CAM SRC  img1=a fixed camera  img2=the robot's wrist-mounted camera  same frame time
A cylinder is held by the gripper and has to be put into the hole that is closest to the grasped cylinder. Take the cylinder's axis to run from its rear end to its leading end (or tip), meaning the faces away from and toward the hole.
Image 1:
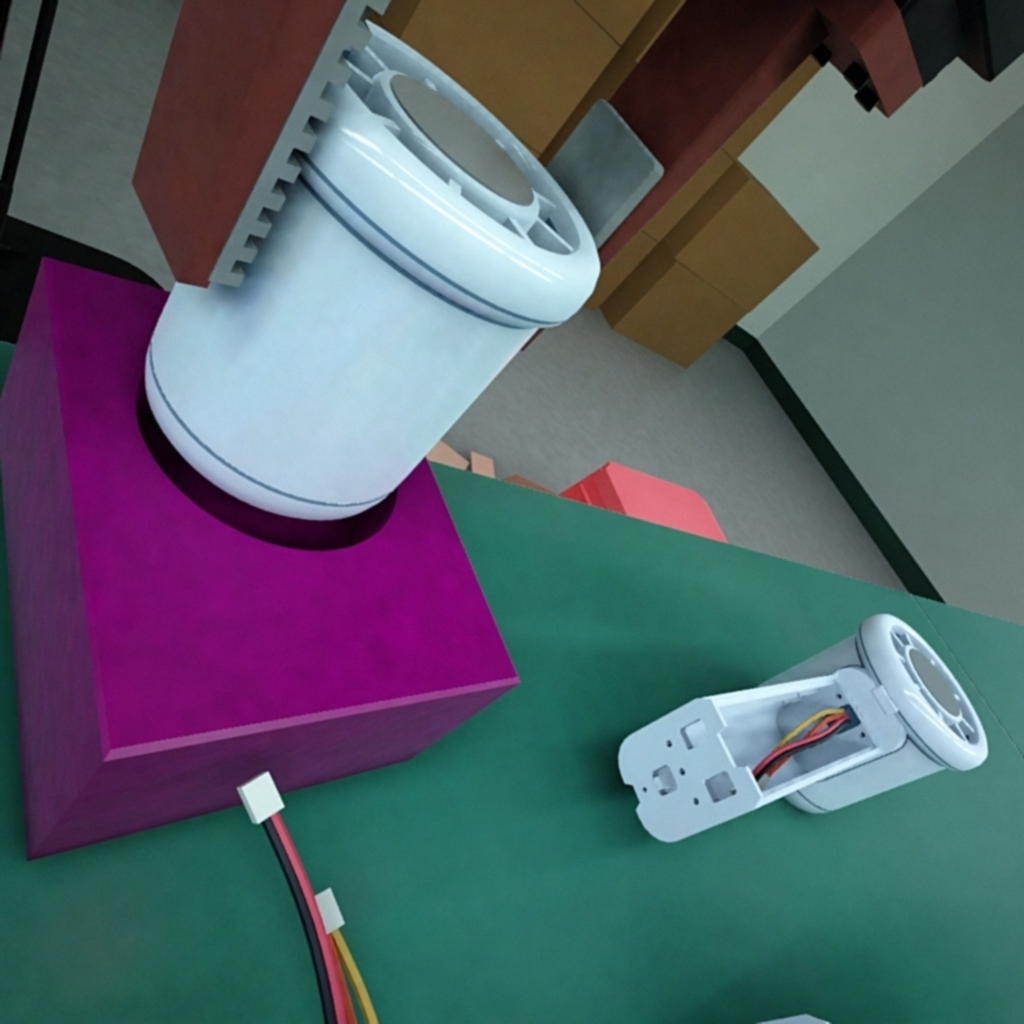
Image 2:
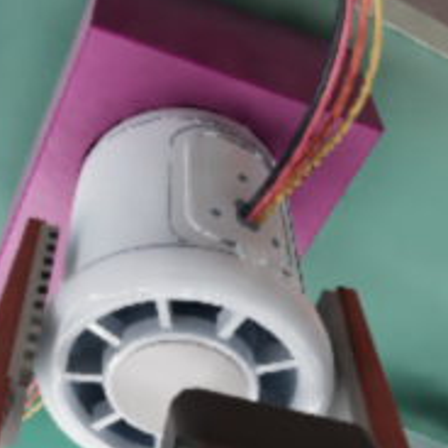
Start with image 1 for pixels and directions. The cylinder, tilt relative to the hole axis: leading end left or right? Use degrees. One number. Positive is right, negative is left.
0

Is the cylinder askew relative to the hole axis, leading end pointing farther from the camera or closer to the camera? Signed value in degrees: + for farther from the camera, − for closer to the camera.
0

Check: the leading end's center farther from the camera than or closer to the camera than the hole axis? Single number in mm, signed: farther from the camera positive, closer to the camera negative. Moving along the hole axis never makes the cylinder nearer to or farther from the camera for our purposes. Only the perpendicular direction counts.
1.8

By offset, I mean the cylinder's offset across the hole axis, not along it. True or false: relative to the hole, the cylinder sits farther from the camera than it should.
True
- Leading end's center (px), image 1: [278, 423]
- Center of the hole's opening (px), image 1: [282, 437]
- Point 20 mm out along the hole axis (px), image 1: [329, 367]
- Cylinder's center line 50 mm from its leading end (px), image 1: [415, 217]
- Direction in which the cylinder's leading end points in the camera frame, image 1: [-0.62, 0.57, 0.54]
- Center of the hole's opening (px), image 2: [177, 193]
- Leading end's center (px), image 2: [179, 187]
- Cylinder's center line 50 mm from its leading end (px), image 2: [179, 335]
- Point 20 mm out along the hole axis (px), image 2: [177, 244]
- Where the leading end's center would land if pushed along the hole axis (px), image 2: [179, 184]
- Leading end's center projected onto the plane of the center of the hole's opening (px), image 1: [275, 426]

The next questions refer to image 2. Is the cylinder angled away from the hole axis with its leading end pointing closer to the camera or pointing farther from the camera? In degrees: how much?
0 deg

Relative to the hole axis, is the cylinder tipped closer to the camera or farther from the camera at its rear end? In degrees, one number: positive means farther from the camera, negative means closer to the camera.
0
